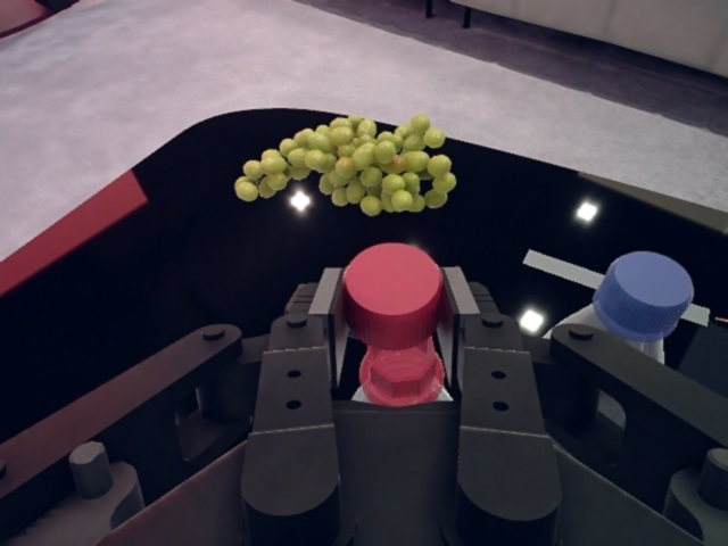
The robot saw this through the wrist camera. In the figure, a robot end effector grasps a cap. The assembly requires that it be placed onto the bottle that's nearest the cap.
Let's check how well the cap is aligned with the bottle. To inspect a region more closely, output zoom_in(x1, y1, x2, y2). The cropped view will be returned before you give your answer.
zoom_in(310, 250, 480, 420)
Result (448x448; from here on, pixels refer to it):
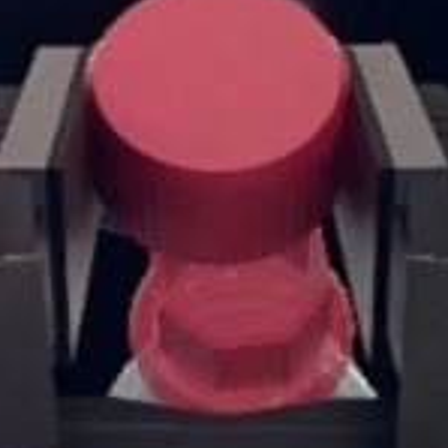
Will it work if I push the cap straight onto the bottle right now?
Not yet. Move the cap 2 mm right. Then guide it straight on.
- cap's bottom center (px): [216, 156]
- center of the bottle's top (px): [239, 266]
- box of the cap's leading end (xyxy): [90, 58, 345, 266]
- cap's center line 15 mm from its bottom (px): [216, 76]
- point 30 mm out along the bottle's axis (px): [237, 133]
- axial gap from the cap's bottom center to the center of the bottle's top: 25 mm
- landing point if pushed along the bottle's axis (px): [221, 263]
